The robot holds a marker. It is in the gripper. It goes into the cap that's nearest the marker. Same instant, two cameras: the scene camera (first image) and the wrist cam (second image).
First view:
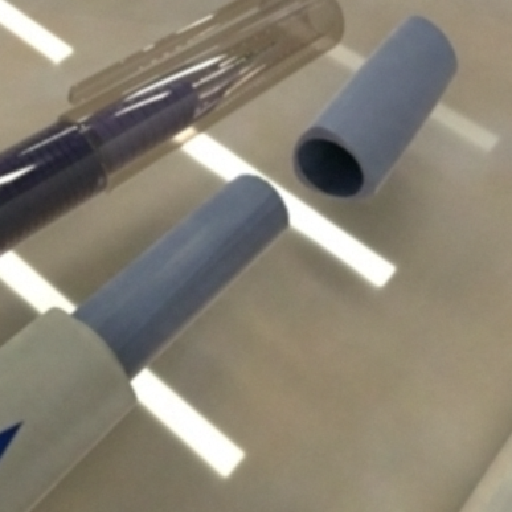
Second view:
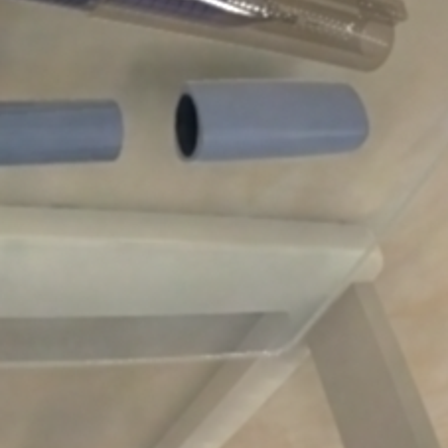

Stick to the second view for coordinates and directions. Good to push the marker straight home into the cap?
Not yet. Swing the marker's tail end 7° farther from the camera, pivoting on its leading end. Shift the marker 4.8 mm farther from the camera. Then push it straight in.
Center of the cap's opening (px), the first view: [329, 168]
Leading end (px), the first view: [259, 205]
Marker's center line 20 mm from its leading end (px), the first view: [145, 307]
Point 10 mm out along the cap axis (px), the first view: [291, 216]
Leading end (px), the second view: [110, 129]
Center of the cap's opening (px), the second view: [186, 125]
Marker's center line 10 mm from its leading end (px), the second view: [44, 132]
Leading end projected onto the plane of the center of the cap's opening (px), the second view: [198, 126]
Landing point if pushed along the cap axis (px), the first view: [314, 139]
